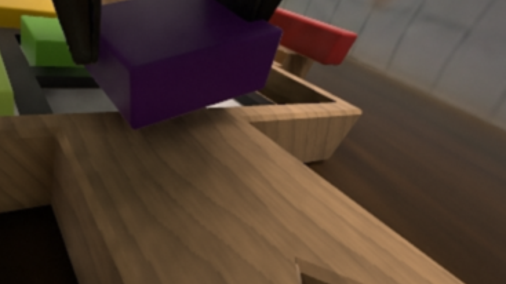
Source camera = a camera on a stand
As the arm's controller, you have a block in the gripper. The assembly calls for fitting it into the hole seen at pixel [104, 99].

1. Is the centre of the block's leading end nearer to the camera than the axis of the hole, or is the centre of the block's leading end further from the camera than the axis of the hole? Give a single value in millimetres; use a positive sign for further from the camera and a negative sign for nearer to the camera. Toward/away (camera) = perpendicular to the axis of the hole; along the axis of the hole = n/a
-11

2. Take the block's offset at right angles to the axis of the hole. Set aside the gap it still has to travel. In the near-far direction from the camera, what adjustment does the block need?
Move it farther from the camera.

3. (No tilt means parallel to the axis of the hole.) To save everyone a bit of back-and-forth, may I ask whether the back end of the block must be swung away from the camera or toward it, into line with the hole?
Away

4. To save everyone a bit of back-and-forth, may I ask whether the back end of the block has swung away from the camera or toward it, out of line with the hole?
Toward

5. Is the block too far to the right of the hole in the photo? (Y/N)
Y

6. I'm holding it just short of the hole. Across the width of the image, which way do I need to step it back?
To the left.

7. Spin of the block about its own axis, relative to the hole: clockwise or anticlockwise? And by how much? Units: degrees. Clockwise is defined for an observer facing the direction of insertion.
anticlockwise, 1 degree

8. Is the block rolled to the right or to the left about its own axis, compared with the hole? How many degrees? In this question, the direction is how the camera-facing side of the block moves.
right, 1 degree

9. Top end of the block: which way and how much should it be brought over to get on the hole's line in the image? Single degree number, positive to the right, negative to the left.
12°

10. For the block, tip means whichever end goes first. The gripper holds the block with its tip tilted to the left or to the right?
The tip is tilted to the right.

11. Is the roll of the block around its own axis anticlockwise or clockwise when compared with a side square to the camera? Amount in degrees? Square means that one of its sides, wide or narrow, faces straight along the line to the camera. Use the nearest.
anticlockwise, 31 degrees

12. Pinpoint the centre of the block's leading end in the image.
[164, 75]

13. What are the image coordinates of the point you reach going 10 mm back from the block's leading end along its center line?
[167, 24]

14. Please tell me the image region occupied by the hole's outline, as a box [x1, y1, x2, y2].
[34, 75, 182, 135]

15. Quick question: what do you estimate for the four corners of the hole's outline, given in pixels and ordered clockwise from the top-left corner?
[34, 75], [130, 77], [182, 126], [63, 135]

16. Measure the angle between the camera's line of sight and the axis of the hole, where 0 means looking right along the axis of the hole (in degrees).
65 degrees

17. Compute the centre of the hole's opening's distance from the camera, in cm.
8.1 cm

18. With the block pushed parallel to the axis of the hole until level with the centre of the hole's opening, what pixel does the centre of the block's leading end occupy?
[148, 131]

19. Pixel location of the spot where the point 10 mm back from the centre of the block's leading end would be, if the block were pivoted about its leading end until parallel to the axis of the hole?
[179, 22]
